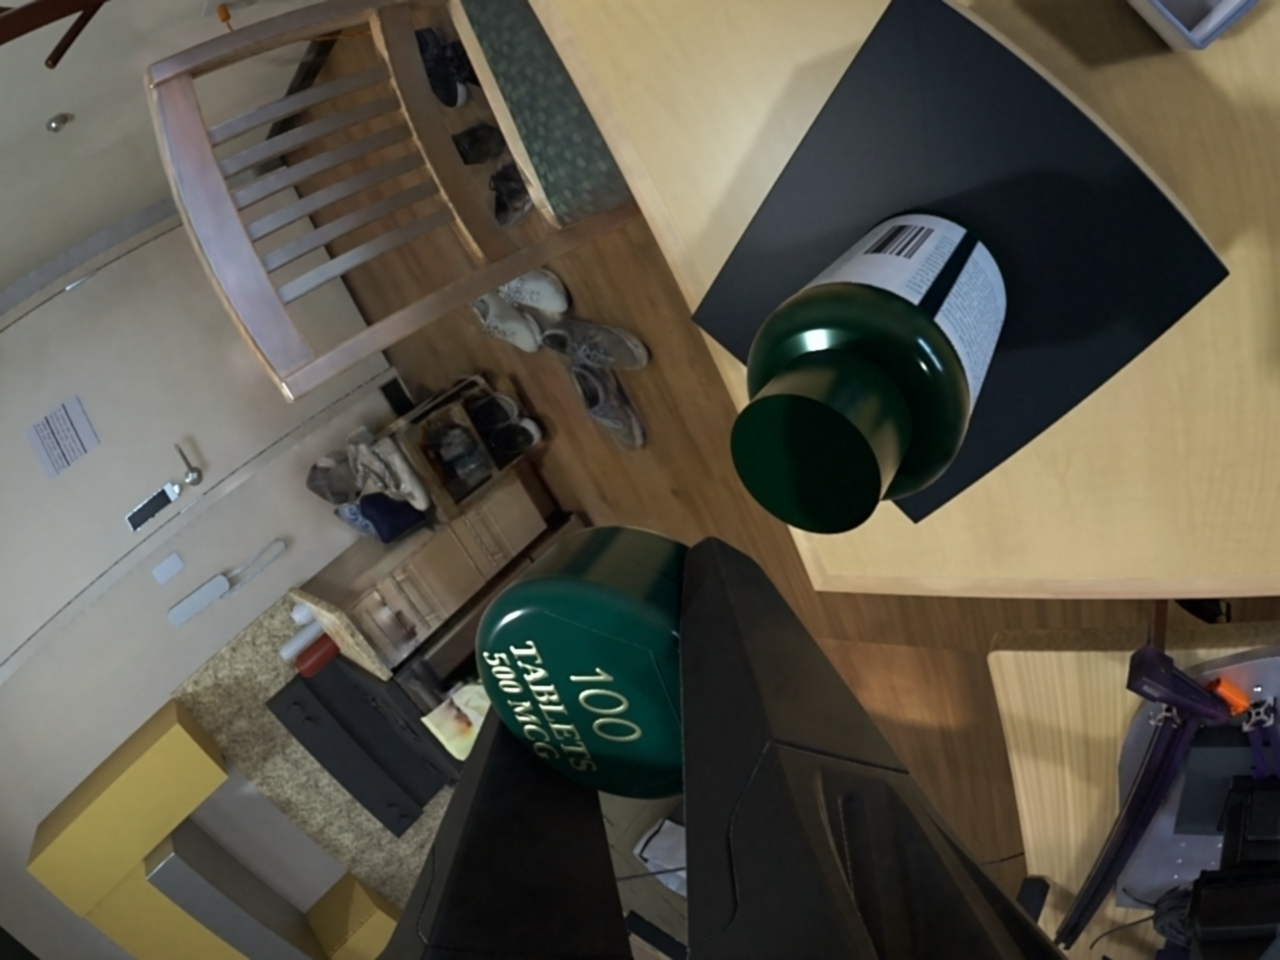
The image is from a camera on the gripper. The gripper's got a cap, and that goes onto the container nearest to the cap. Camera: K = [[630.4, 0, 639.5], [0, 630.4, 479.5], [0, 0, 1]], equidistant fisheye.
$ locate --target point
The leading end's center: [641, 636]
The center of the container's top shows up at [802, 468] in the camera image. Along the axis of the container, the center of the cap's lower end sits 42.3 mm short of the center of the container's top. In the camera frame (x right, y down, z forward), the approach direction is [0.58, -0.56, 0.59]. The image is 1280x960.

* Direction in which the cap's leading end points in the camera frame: [0.38, -0.38, 0.84]
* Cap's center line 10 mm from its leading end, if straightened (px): [602, 681]
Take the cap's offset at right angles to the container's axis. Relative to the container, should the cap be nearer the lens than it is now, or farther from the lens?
Nearer
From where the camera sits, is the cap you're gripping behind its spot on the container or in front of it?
Behind
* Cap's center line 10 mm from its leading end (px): [614, 675]
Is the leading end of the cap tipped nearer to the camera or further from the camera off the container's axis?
Further
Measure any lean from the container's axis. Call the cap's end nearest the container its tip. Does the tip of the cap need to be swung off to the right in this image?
Yes.
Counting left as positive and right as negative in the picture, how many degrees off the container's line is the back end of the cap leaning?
-5°
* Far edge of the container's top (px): [767, 512]
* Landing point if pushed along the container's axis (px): [766, 484]
